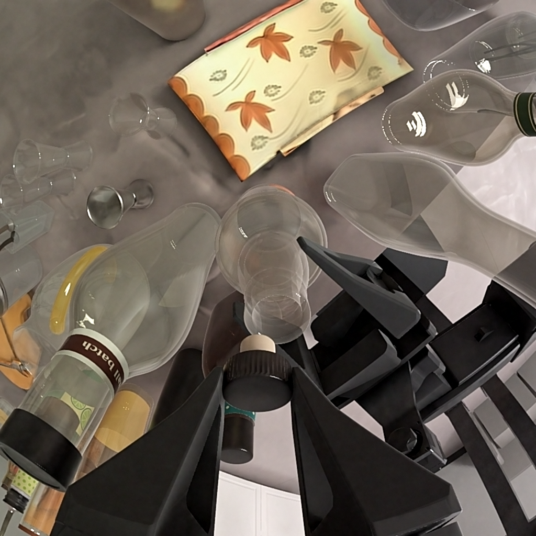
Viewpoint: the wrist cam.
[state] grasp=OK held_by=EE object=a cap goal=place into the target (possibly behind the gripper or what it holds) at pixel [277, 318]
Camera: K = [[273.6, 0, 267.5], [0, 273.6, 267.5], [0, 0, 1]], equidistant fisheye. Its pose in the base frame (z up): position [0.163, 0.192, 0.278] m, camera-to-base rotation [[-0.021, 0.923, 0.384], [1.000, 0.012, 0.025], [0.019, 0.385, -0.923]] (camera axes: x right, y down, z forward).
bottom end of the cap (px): (257, 345)
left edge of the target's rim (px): (251, 319)
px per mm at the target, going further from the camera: 1.9
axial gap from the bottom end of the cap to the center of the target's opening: 4.8 mm
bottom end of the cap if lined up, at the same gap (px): (278, 324)
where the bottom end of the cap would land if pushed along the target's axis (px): (257, 338)

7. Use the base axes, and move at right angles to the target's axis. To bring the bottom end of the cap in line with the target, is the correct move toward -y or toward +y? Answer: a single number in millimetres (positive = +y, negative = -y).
8.7

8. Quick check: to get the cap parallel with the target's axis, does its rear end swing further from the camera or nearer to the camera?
nearer

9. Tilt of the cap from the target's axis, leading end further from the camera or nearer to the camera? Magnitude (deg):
8° nearer

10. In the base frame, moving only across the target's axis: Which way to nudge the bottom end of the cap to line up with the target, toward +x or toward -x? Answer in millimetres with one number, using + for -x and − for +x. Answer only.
11.5

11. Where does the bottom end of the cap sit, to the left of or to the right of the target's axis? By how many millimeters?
9.2 mm left

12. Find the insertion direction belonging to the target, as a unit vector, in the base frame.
[0.00, 0.00, -1.00]

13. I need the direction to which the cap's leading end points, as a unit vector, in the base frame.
[-0.15, -0.01, -0.99]

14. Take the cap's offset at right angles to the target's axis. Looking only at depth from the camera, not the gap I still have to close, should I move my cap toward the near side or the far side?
Toward the near side.

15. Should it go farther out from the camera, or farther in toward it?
Farther in toward the camera, 11.1 mm.

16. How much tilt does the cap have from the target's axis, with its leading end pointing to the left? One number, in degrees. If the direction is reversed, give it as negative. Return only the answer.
0
